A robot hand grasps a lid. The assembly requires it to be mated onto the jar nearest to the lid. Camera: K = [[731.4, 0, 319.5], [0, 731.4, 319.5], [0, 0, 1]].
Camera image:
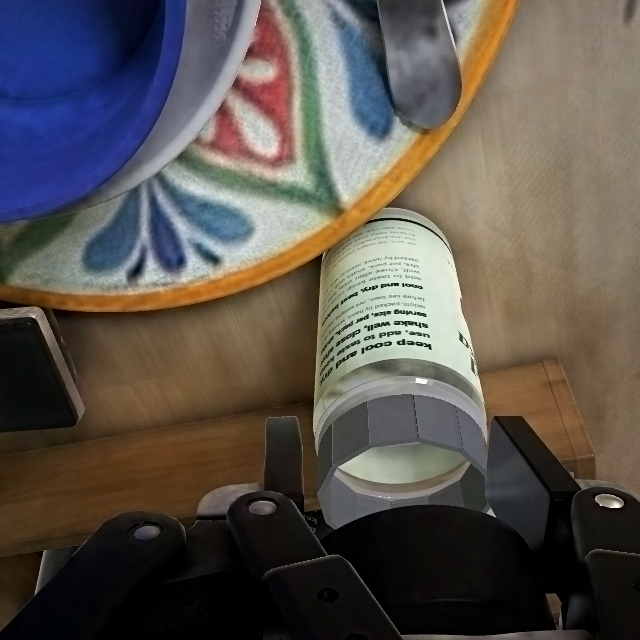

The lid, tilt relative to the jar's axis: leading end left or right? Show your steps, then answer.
Leading end at [411, 585]
10 mm back along its center line: [420, 632]
If it were straight, that would be at [416, 632]
The difference has a component of 4.2 px right
At about 5.34 px/mm, that's 4.2 / 5.34 = 0.8 mm
Its back end leans asin(0.8 / 10) = 5° that way, so its leading end points left
=> Left
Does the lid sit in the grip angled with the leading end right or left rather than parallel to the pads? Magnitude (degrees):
0 degrees
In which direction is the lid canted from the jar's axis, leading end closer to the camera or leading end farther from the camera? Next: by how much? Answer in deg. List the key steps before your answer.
If it were straight, the lid would be seen about 57° from end-on
It's seen about 56° from end-on
Its back end leans 57 - 56 = 1° closer to the camera, so its leading end points farther from the camera
=> Farther, 1 degree
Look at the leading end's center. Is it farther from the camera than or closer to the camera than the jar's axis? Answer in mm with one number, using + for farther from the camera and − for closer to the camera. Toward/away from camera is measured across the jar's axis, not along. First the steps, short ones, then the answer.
Leading end at [411, 585], jar at [405, 499]
Gap along the axis ≈ 31.7 mm
Pushed straight on, it lands at [400, 464]
Its miss has a component of 35.1 px closer to the camera
Scale that way ≈ 2.78 px/mm
Offset = 35.1 / 2.78 = 12.6 mm
=> -12.6
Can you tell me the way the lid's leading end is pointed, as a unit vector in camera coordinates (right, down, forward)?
[-0.06, -0.58, 0.81]
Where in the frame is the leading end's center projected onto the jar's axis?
[417, 620]
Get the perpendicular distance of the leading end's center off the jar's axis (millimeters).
12.6 mm
